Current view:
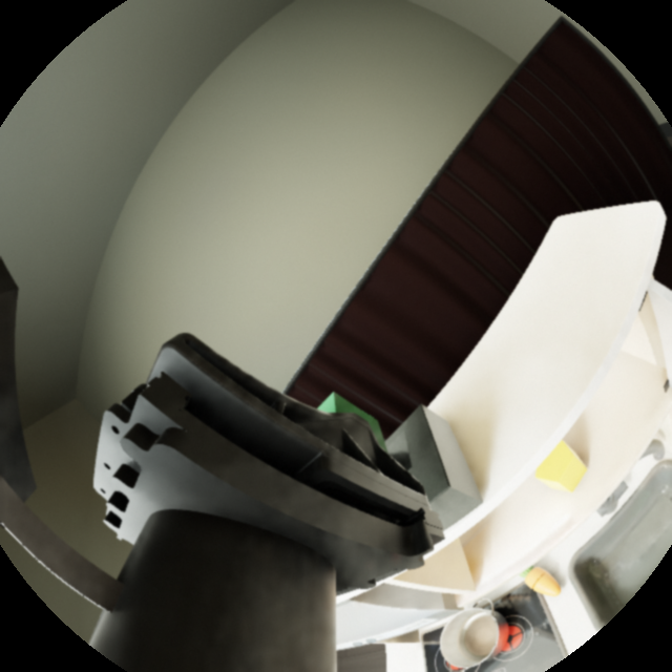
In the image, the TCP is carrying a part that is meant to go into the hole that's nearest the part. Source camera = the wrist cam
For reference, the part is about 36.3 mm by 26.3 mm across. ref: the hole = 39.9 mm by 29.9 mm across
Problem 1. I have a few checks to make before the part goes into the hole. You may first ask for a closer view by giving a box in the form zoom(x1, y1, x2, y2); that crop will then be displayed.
zoom(290, 400, 450, 560)
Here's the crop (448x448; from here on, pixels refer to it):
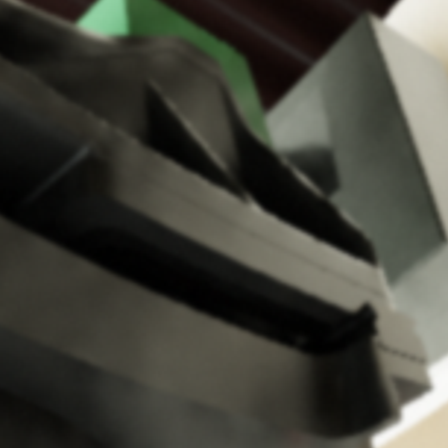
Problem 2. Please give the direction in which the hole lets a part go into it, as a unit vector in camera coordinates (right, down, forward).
[0.82, 0.56, 0.09]
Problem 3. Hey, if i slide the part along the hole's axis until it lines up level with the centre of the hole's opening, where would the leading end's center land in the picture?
(301, 184)
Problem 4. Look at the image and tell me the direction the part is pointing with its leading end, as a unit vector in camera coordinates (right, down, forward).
[0.77, 0.59, 0.26]
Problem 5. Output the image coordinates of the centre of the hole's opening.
(289, 169)
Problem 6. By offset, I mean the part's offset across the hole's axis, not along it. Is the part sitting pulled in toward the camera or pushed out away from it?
Pulled in toward the camera, 9.0 mm.
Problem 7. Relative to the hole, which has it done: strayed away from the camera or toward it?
toward
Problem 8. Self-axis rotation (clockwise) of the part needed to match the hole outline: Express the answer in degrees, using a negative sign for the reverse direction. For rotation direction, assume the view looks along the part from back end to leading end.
3
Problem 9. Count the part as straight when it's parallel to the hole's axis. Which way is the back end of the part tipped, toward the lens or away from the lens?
Toward the lens
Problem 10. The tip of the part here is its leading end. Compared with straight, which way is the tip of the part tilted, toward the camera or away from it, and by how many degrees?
Away from the camera, 10°
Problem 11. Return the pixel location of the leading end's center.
(220, 141)
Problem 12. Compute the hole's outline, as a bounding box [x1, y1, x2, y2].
[248, 85, 340, 260]
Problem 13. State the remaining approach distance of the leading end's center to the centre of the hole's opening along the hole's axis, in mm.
24.6 mm
